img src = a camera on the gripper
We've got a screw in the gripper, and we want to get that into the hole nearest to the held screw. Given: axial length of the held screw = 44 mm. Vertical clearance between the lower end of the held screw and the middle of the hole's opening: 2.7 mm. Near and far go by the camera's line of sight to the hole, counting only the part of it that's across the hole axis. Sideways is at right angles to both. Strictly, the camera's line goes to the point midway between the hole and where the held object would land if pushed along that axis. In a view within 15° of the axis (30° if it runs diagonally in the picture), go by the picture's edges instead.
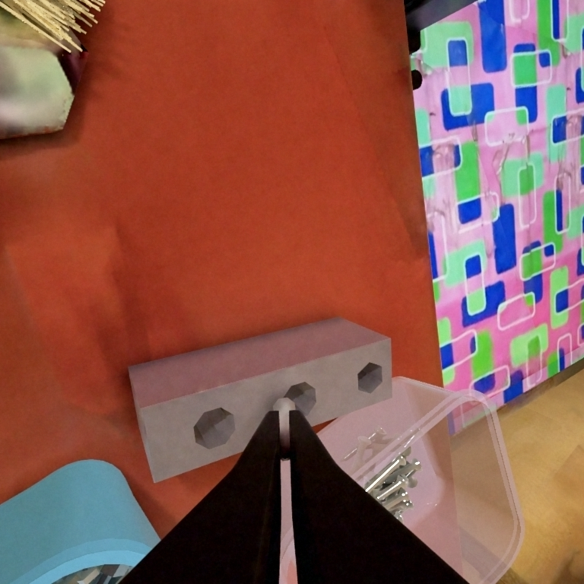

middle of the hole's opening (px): (299, 400)
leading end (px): (284, 408)
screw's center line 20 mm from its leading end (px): (284, 426)
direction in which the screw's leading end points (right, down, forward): [-0.02, 0.02, 1.00]
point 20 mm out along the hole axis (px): (329, 427)
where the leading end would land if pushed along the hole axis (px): (281, 404)
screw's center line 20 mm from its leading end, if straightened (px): (313, 436)
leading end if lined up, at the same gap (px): (303, 404)

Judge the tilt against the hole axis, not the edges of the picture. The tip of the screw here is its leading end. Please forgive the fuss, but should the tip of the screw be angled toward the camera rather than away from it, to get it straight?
Yes

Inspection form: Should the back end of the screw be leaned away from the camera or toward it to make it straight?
The back end should be leaned 27° away from the camera.

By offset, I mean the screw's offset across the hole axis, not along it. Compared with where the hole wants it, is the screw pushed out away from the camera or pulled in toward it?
Pulled in
